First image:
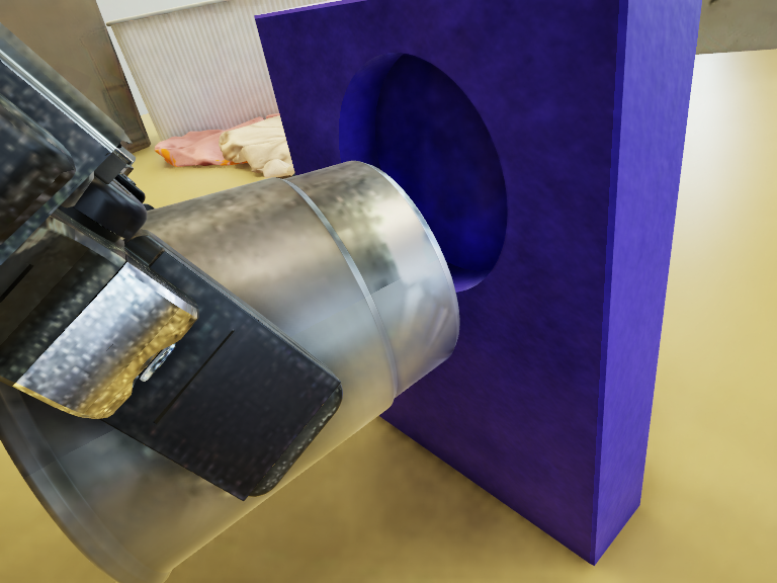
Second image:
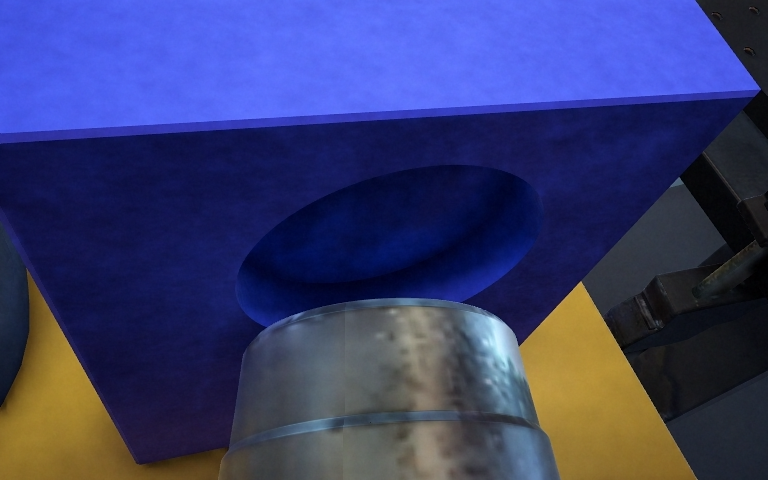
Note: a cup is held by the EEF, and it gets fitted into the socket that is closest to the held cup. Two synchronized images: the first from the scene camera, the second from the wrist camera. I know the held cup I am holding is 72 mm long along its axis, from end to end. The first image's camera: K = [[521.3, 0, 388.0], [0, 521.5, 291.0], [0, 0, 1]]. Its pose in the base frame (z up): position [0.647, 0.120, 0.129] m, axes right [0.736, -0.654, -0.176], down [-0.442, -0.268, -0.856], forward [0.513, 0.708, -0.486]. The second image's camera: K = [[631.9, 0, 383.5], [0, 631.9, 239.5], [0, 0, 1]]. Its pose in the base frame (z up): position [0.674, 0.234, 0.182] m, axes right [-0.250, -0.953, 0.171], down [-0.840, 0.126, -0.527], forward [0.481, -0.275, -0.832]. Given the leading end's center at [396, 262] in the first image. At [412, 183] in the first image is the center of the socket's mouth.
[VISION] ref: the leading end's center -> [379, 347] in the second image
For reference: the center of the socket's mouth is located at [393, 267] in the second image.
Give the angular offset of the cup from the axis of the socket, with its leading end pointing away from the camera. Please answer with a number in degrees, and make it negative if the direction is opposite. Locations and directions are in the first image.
-11
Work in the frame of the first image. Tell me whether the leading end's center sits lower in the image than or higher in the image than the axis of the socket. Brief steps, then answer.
Leading end at [396, 262], socket at [412, 183]
Gap along the axis ≈ 7.1 mm
Pushed straight in, it lands at [418, 250]
Its miss has a component of 61.9 px toward the bottom of the picture
Scale that way ≈ 4.41 px/mm
Offset = 61.9 / 4.41 = 14.0 mm
=> lower
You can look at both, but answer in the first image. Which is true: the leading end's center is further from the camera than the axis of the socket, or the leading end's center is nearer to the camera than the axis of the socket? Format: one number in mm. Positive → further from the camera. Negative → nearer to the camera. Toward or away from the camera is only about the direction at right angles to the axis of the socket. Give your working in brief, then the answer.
The first image: leading end at [396, 262], socket at [412, 183]
The second image: leading end at [379, 347], socket at [393, 267]
Let g be the gap along the axis, d the offset away from the first image's camera, and s the offset downward in the first image
s ≈ 14.0 mm
In the first image it looks 10.5 mm out along the axis: 0.78 g + 0.62 d - 0.05 s = 10.5
In the second image it looks -6.6 mm across the axis (right is positive): -0.99 d + 0.16 s = -6.6
Solving: g = 7.3 mm, d = 8.9 mm
=> 8.9
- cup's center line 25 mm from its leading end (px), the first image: [300, 313]
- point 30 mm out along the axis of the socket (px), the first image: [299, 237]
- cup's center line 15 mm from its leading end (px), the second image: [384, 432]
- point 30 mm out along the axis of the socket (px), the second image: [447, 449]
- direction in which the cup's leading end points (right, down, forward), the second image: [-0.06, -0.88, 0.46]
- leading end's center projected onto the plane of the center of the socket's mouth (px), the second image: [370, 312]
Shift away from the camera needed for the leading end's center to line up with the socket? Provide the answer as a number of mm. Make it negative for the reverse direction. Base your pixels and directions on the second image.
-15.5
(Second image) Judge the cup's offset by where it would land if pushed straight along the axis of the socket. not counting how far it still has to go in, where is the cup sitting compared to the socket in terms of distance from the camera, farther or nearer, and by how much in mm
farther, 15.5 mm
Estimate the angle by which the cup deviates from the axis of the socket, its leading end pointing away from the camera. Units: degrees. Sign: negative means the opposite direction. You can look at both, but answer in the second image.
-1
